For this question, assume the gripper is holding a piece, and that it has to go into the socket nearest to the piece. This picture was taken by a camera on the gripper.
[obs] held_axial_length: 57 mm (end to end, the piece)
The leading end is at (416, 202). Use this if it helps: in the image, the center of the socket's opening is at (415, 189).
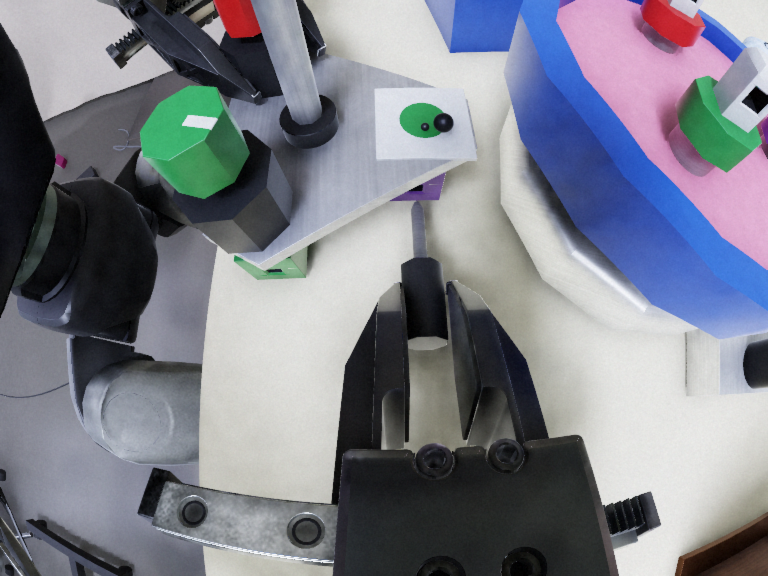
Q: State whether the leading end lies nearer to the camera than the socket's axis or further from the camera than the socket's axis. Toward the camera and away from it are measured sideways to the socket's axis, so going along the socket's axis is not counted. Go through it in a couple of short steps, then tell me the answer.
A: Leading end at (416, 202), socket at (415, 189)
Gap along the axis ≈ 8.4 mm
Pushed straight in, it lands at (415, 184)
Its miss has a component of 4.9 px nearer to the camera
Scale that way ≈ 1.23 px/mm
Offset = 4.9 / 1.23 = 4.0 mm
=> nearer
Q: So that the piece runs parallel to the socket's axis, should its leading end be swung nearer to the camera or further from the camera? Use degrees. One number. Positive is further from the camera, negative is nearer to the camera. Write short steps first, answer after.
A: If it were straight, the piece would be seen about 62° from end-on
It's seen about 50° from end-on
Its rear end leans 62 - 50 = 12° nearer to the camera, so its leading end points further from the camera
=> -12
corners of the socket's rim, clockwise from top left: (408, 185), (423, 184), (422, 192), (407, 192)
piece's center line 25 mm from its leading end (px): (420, 256)
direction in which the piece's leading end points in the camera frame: [-0.01, -0.89, 0.45]
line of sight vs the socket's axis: 60°
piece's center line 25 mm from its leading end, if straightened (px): (420, 263)
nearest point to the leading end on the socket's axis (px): (416, 207)
